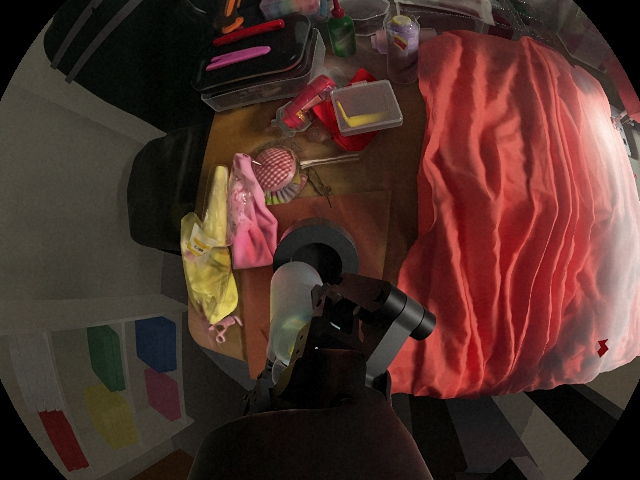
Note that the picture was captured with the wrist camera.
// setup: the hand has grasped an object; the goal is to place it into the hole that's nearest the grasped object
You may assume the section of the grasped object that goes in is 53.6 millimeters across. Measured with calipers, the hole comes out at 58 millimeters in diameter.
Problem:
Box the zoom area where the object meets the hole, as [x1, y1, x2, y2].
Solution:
[210, 190, 380, 360]
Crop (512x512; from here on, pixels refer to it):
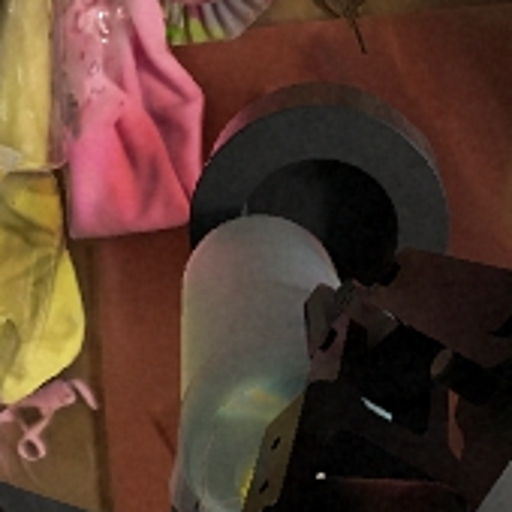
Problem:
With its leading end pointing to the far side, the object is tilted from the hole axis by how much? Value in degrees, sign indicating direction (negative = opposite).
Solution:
5.1
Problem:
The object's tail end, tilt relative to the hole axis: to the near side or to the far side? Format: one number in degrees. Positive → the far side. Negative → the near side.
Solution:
-5.1
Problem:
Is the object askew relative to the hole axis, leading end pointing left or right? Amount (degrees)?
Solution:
Left, 8.2 deg
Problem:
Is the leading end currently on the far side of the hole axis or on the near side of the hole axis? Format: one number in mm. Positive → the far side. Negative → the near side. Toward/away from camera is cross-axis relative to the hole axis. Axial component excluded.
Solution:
15
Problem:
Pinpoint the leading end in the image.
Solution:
(258, 282)
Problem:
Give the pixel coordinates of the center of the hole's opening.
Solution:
(319, 234)
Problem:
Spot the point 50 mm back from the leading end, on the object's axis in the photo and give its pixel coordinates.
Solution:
(271, 347)
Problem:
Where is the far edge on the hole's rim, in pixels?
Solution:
(312, 304)
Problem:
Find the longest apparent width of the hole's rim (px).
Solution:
159 px
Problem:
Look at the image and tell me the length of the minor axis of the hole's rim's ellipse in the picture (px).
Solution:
145 px
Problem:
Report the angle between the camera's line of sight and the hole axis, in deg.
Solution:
23.2 deg
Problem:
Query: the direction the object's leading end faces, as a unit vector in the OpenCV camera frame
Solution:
[-0.17, -0.21, 0.96]
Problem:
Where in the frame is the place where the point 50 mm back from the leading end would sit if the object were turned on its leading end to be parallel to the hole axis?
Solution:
(246, 359)
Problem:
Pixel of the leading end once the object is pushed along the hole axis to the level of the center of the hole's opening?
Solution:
(260, 267)
